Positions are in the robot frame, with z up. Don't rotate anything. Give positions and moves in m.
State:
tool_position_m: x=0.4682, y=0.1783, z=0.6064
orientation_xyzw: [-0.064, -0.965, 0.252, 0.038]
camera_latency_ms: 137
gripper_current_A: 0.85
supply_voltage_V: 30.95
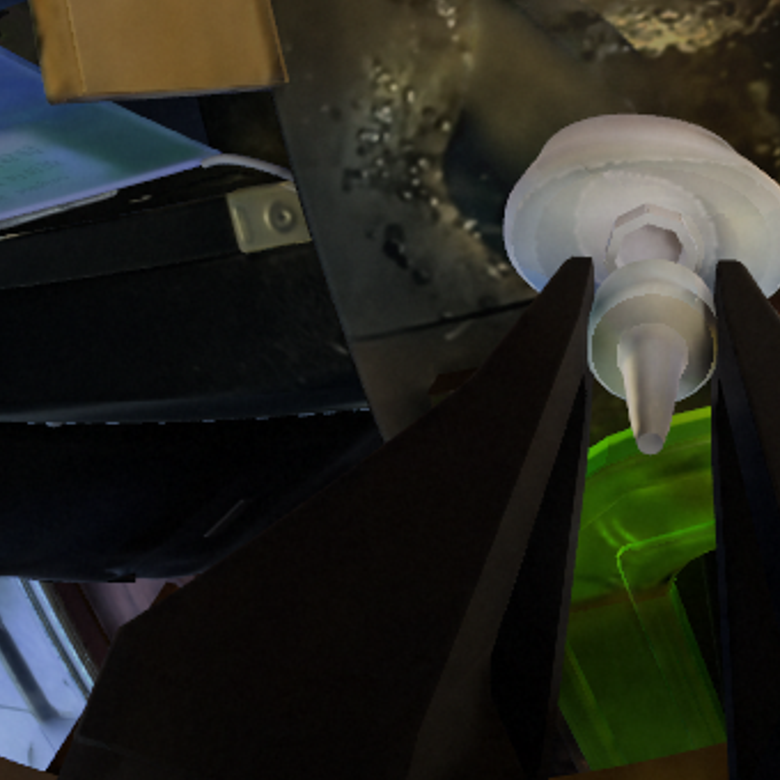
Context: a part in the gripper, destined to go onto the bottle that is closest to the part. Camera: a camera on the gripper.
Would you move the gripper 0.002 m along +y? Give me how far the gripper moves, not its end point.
x=0.0000, y=0.0020, z=0.0000
